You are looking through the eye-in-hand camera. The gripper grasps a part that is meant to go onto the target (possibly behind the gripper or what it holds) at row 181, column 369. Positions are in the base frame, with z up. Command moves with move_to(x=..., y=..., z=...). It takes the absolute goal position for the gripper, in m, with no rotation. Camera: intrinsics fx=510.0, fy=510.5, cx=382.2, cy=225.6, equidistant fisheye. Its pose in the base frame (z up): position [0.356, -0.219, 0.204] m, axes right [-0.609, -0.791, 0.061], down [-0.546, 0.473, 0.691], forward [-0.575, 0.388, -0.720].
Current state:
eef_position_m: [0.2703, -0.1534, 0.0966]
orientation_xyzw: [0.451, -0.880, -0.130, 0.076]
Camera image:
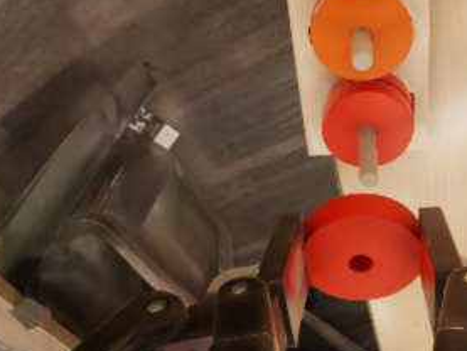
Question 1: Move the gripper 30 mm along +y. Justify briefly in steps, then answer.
Now at [0.2703, -0.1534, 0.0966]
Move by [0.0000, 0.0300, 0.0000]
x: 0.2703 + 0.0000 = 0.2703
y: -0.1534 + 0.0300 = -0.1234
z: 0.0966 + 0.0000 = 0.0966
Answer: move_to(x=0.2703, y=-0.1234, z=0.0966)

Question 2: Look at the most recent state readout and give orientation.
[0.451, -0.880, -0.130, 0.076]

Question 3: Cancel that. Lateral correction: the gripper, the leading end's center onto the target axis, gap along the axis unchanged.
move_to(x=0.2669, y=-0.1553, z=0.0966)
